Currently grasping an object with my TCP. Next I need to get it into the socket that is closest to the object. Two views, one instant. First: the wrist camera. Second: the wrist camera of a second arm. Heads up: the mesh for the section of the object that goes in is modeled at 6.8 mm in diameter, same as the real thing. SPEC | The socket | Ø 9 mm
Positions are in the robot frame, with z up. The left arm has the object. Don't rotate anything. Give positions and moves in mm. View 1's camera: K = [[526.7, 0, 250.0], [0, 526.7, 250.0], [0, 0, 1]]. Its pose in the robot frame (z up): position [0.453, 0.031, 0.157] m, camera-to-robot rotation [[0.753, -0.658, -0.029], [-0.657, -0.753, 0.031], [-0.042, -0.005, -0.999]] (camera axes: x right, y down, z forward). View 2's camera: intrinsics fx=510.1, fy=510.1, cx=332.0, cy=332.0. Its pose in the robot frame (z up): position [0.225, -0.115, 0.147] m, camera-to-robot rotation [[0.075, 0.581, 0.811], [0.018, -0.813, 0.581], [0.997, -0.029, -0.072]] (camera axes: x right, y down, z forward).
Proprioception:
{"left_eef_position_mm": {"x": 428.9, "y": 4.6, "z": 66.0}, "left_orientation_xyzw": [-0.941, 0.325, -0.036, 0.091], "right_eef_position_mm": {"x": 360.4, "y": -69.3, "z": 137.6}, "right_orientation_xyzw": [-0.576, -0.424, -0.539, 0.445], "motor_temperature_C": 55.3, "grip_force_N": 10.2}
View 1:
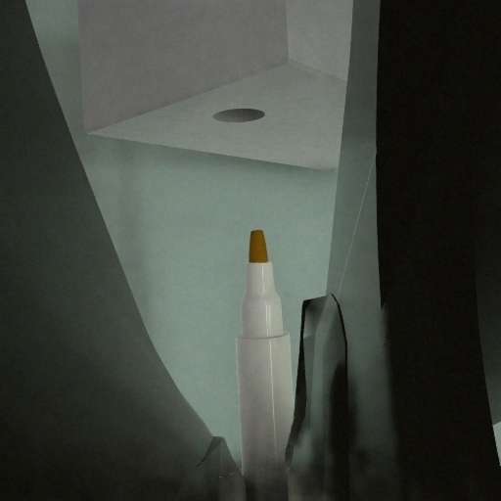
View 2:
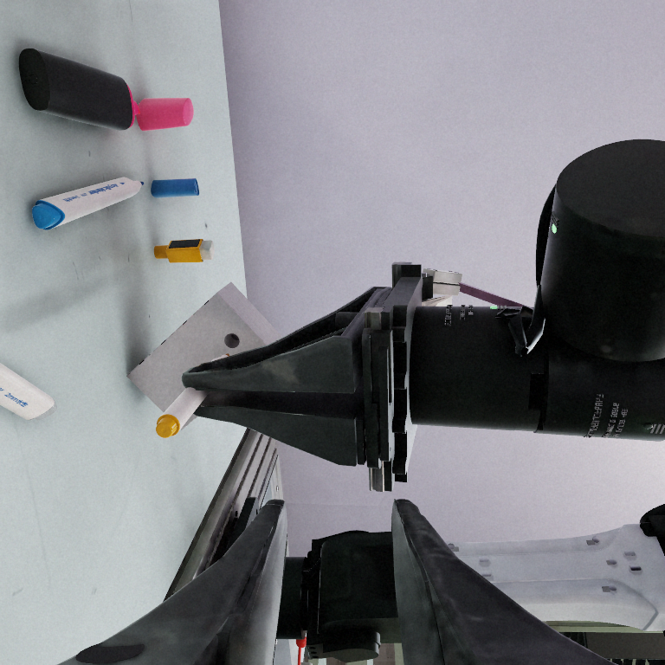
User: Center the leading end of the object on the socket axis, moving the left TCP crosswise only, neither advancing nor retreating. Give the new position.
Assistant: {"x": 427.3, "y": 5.9, "z": 63.4}
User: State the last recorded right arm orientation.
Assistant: [-0.576, -0.424, -0.539, 0.445]
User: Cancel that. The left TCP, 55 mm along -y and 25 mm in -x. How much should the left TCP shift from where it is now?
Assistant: {"x": -25.0, "y": -55.0, "z": 0.0}
